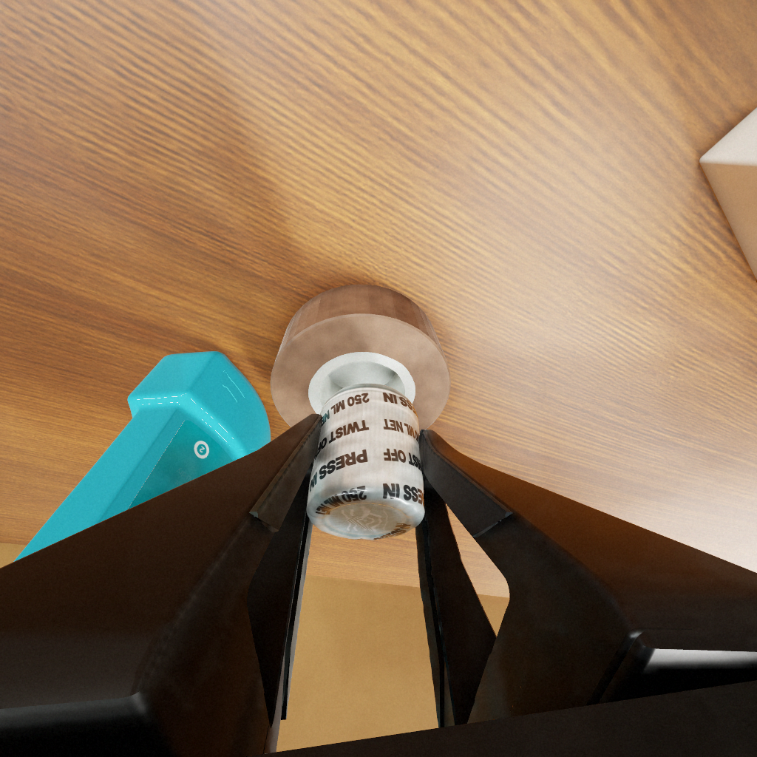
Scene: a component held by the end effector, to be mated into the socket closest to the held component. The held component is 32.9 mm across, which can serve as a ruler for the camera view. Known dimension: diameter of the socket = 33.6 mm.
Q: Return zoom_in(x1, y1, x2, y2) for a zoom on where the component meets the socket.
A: zoom_in(240, 310, 500, 570)
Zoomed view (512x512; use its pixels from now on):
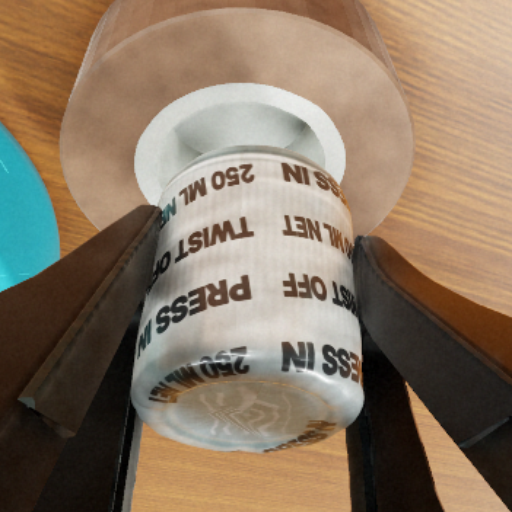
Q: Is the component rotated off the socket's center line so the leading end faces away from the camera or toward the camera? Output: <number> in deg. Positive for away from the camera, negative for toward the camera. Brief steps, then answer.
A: If it were straight, the component would be seen about 45° from end-on
It's seen about 51° from end-on
Its tail end leans 51 - 45 = 6° away from the camera, so its leading end points toward the camera
Answer: -6
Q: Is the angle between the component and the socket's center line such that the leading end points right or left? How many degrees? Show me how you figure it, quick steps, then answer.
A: Leading end at (254, 203)
30 mm back along its center line: (249, 369)
If it were straight, that would be at (261, 358)
The difference has a component of 12.4 px left
At about 7.23 px/mm, that's 12.4 / 7.23 = 1.7 mm
Its tail end leans asin(1.7 / 30) = 3° that way, so its leading end points right
Answer: 3 deg right
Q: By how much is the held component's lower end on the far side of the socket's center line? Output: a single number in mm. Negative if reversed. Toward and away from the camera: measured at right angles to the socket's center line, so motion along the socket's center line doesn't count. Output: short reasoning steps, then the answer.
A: Leading end at (254, 203), socket at (240, 169)
Gap along the axis ≈ 14.9 mm
Pushed straight in, it lands at (251, 149)
Its miss has a component of 19.9 px toward the camera
Scale that way ≈ 3.83 px/mm
Offset = 19.9 / 3.83 = 5.2 mm
Answer: -5.2
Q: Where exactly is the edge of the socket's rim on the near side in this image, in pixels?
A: (237, 100)
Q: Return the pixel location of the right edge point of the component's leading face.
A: (343, 203)
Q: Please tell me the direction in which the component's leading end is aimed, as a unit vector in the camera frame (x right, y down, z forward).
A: [0.00, -0.70, 0.72]
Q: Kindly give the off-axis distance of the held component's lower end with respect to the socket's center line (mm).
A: 5.6
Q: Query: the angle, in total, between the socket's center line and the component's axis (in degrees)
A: 7
